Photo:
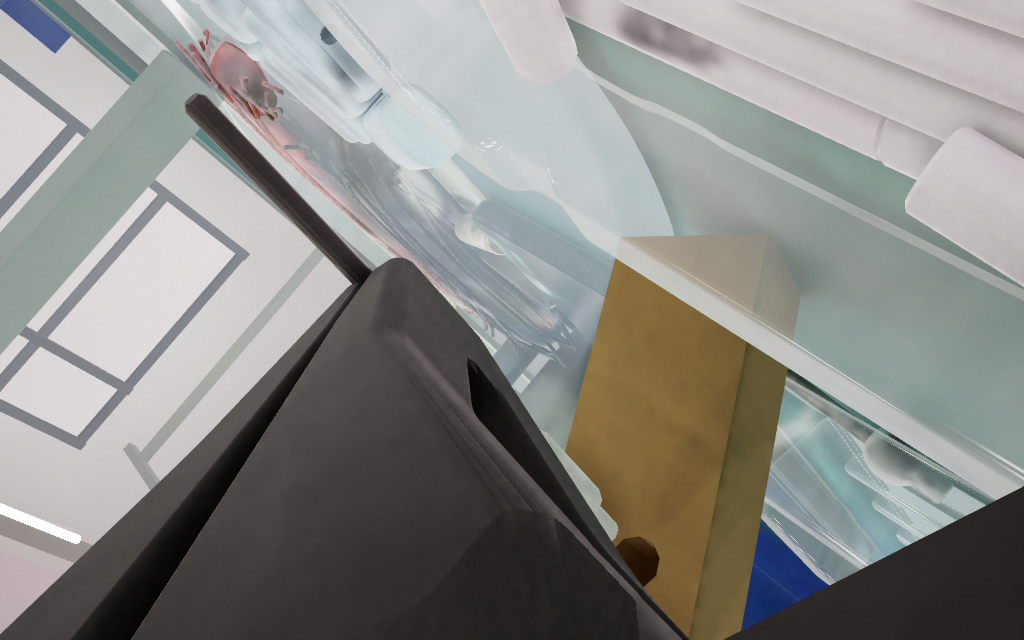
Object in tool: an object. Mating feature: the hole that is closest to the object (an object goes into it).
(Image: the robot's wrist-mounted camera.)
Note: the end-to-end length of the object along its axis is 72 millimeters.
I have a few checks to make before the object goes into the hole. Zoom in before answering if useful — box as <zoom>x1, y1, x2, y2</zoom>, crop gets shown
<zoom>560, 470, 720, 630</zoom>
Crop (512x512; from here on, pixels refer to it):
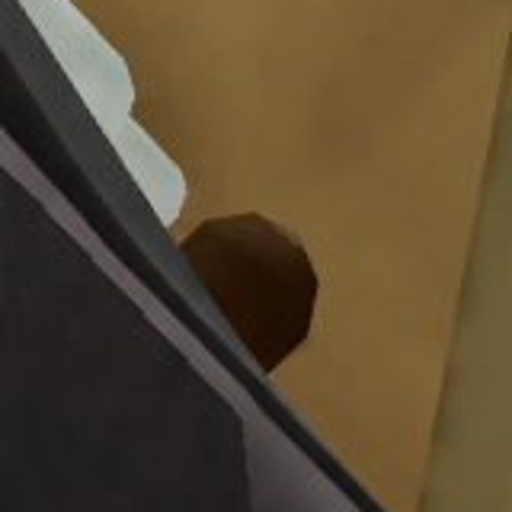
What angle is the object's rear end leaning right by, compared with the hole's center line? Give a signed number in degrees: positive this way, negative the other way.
-6
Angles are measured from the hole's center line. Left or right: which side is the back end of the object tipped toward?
Left
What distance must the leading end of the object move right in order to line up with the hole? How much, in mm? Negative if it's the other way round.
0.5
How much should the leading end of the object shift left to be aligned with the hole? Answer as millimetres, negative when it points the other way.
-0.5
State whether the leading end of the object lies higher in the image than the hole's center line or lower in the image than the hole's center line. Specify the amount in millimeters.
Higher, 1.7 mm
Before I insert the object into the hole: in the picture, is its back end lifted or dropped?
Lifted
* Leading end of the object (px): x=156, y=206
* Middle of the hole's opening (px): x=235, y=296
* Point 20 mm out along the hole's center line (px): x=23, y=136
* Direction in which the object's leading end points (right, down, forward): [0.54, 0.63, 0.56]
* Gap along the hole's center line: 6.7 mm
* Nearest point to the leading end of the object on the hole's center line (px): x=170, y=247
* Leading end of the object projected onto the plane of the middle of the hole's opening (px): x=221, y=256
